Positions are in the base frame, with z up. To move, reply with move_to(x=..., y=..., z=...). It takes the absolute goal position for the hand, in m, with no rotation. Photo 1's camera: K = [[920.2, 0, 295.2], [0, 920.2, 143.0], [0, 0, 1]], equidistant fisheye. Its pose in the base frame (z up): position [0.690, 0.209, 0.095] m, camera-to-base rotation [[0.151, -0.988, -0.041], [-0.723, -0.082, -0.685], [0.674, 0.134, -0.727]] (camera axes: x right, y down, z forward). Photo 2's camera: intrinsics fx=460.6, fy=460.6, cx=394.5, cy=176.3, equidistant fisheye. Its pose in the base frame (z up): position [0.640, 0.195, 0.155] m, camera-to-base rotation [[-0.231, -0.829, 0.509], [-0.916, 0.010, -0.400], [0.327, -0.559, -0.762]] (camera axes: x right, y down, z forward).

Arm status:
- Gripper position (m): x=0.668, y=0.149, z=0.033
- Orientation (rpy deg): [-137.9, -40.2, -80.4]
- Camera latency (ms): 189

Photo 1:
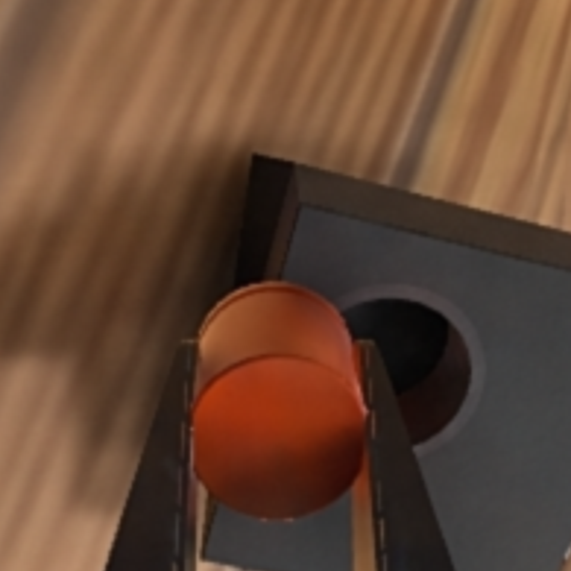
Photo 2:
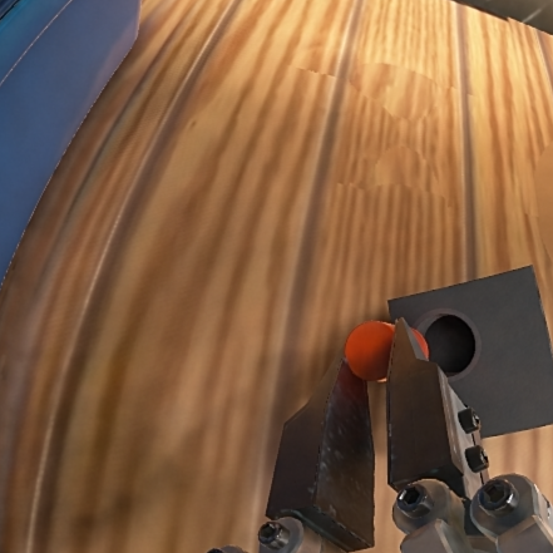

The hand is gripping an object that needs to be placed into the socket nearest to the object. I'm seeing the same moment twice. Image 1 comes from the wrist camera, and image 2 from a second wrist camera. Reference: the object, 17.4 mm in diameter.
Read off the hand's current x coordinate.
0.668
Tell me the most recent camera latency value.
189 ms
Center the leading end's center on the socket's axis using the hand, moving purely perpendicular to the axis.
move_to(x=0.667, y=0.139, z=0.041)
